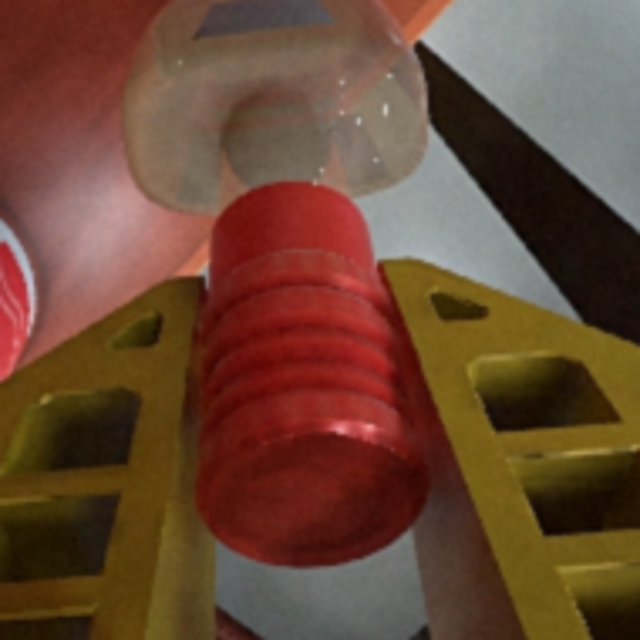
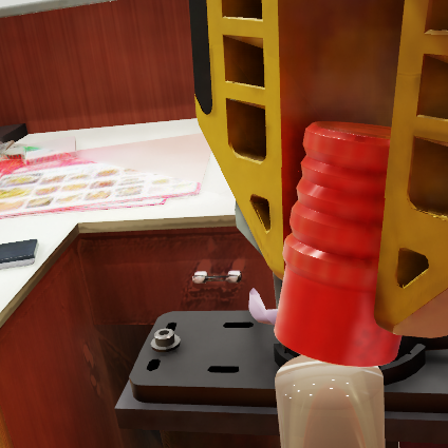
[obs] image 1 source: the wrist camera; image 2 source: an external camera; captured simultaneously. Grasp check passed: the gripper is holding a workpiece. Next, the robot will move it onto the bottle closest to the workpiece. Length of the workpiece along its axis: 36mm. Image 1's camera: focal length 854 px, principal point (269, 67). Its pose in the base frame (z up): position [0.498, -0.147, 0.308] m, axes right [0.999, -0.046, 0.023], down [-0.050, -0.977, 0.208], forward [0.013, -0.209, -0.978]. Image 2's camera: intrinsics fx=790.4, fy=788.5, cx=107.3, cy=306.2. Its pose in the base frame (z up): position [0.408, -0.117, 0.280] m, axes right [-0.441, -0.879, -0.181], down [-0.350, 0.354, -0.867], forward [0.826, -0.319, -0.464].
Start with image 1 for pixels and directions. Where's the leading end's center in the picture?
(289, 241)
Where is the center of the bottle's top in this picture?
(285, 210)
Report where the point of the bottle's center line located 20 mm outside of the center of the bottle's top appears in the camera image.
(292, 275)
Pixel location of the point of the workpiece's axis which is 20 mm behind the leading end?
(301, 364)
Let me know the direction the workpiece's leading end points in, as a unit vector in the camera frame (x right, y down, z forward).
[-0.04, -0.50, 0.87]
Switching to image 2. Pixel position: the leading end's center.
(333, 344)
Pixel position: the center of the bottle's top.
(328, 378)
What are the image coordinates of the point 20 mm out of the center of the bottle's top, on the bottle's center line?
(321, 278)
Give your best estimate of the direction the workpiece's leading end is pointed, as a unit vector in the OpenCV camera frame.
[-0.10, 0.94, 0.34]
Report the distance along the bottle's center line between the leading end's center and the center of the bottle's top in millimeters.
6 mm
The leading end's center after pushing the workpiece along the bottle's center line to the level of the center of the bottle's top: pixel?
(335, 374)
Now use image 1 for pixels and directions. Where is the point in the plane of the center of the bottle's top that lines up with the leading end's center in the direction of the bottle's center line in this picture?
(287, 222)
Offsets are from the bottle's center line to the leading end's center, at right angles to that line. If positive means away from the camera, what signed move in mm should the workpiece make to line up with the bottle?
-2 mm
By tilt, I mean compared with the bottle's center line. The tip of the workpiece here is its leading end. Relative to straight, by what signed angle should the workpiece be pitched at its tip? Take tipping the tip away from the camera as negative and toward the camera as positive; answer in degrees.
-18°
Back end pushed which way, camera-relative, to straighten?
Toward the camera.
